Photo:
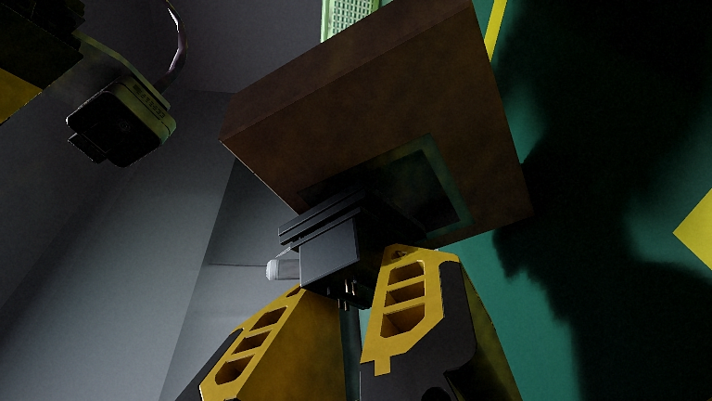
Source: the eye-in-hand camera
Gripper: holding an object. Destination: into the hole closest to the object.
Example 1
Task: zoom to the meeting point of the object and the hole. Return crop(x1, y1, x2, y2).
crop(160, 51, 510, 401)
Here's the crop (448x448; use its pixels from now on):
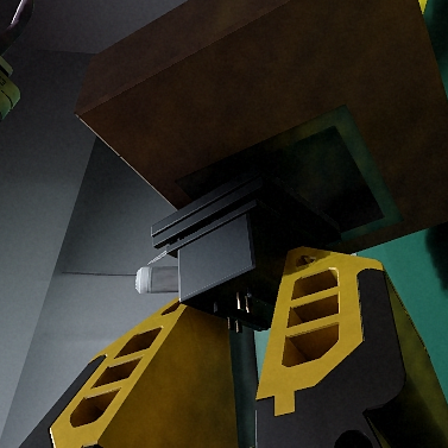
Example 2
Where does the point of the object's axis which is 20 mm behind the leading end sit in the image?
[255, 279]
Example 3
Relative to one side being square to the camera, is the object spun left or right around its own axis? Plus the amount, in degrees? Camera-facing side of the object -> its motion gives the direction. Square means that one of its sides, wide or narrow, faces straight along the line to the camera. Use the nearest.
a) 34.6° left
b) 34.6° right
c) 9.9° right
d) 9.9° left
a
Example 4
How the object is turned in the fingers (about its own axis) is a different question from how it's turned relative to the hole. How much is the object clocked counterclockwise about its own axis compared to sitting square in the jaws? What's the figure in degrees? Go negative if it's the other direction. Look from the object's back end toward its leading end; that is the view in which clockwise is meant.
10.1
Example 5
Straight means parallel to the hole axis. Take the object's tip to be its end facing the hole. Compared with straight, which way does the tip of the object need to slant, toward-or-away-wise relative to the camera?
Away from the camera
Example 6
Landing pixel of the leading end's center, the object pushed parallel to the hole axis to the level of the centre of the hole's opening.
[247, 214]
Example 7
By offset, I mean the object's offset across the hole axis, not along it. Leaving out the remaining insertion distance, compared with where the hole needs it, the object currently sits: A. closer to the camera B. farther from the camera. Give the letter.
B
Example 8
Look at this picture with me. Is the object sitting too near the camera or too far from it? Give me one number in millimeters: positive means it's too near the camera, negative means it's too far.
-3.8 mm
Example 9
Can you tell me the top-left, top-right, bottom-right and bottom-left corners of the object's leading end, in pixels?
[150, 225], [258, 162], [338, 223], [240, 269]
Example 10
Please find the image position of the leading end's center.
[248, 224]
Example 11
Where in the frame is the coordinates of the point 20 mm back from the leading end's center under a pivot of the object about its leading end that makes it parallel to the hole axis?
[251, 276]
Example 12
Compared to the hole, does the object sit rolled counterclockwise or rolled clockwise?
Counterclockwise
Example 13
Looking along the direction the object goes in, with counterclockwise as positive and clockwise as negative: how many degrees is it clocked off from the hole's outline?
9.8°
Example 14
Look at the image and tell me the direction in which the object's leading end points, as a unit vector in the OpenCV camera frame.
[-0.11, -0.80, 0.59]
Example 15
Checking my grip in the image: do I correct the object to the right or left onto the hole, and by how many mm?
Right, 16.4 mm
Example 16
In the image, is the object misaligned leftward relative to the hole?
Yes
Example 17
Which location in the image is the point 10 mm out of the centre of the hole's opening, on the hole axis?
[300, 226]
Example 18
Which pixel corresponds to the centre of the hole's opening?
[296, 202]
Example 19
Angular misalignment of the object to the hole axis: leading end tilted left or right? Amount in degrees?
2.3° left
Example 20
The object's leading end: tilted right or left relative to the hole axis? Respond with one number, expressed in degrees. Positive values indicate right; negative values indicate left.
-2.3
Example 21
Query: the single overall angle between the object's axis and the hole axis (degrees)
7.0
